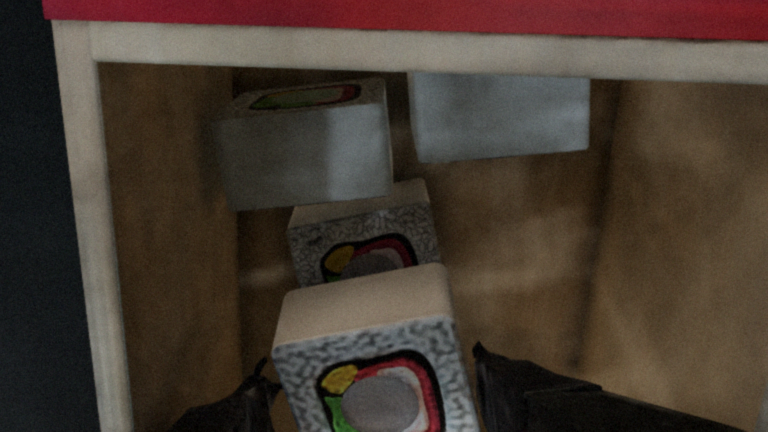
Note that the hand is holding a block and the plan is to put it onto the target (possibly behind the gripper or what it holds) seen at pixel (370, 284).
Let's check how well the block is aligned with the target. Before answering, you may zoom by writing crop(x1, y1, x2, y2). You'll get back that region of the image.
crop(190, 72, 550, 432)
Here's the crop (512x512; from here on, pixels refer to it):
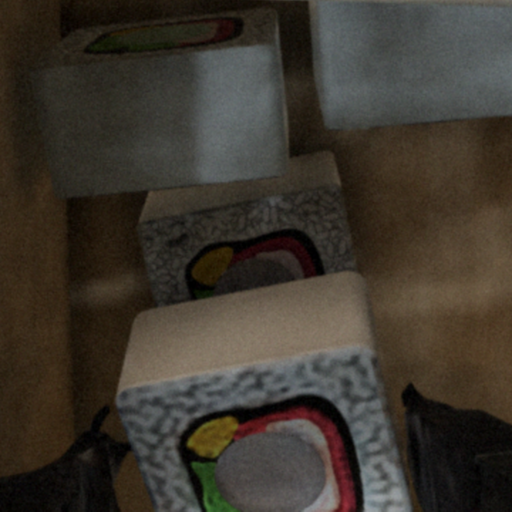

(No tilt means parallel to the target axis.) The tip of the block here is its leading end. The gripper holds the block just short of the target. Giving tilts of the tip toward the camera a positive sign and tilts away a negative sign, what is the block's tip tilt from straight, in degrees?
+8°

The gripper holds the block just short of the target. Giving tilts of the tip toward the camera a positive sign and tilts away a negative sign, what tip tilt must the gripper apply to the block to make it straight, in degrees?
-8°

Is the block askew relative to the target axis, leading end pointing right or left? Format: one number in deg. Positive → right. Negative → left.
0

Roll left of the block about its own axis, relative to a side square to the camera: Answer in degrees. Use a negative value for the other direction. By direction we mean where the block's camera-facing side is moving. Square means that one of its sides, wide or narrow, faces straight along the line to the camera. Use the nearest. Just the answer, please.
13

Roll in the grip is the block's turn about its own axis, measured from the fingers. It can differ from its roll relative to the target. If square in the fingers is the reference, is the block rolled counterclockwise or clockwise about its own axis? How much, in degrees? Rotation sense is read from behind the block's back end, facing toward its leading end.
counterclockwise, 10°

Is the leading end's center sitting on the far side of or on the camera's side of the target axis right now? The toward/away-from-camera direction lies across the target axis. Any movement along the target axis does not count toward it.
far side

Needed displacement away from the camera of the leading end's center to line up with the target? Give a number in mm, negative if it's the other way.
-6.5

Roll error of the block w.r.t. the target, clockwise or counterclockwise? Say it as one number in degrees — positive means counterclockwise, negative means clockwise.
1

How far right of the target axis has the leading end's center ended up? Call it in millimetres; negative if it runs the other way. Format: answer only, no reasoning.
2.4

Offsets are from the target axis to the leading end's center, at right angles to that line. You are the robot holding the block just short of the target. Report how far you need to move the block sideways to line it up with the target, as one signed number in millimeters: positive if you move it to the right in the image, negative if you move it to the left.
-2.4 mm

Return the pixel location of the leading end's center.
(271, 379)

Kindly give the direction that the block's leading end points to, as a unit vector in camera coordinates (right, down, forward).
[0.00, -0.47, 0.88]

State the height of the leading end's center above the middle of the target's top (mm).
16.1 mm

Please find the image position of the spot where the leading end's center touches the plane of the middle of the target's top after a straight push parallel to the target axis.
(270, 334)
